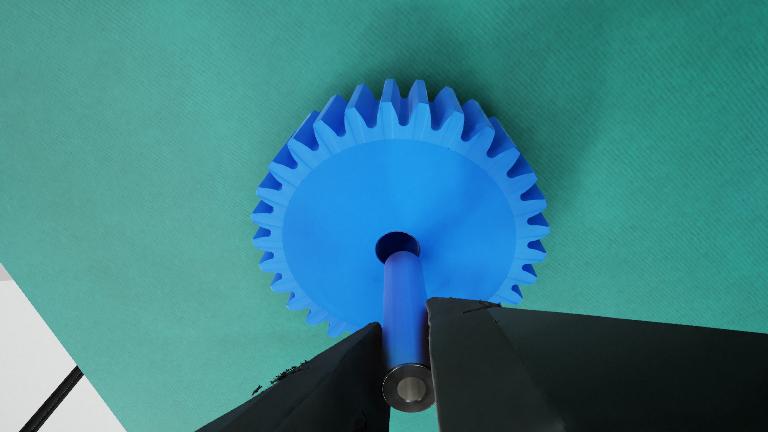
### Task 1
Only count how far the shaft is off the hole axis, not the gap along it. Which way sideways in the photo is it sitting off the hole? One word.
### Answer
right

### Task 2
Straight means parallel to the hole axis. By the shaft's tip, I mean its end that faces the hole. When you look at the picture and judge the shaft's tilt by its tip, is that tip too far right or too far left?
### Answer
The tip is too far left.

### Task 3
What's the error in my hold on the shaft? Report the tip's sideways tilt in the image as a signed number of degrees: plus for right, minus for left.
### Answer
-2°

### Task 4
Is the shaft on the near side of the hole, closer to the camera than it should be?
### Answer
No

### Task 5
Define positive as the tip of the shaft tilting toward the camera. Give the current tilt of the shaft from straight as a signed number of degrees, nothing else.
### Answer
-11

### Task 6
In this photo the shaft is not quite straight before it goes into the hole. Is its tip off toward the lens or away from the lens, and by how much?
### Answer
Away from the lens, 11°
